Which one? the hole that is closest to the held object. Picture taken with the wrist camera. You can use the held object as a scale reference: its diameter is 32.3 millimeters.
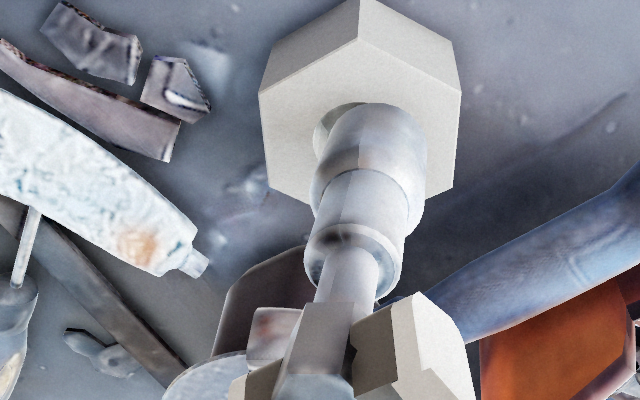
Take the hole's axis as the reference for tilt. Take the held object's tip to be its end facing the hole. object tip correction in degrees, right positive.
-5

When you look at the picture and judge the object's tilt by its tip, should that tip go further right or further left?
The tip should go further left.

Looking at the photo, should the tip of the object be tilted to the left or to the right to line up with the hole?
To the left.

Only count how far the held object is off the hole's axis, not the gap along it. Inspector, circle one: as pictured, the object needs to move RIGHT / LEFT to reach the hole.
Left

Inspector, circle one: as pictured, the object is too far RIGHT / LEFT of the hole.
Right

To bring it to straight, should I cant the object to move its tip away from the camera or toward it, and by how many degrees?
Tip toward the camera, 7°

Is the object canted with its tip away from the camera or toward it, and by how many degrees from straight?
Tip away from the camera, 7°

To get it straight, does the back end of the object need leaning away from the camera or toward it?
Away from the camera

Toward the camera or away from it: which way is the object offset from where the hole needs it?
Toward

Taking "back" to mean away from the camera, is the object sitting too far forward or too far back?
too far forward

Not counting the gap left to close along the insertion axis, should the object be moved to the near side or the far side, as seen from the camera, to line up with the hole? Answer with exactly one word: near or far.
far
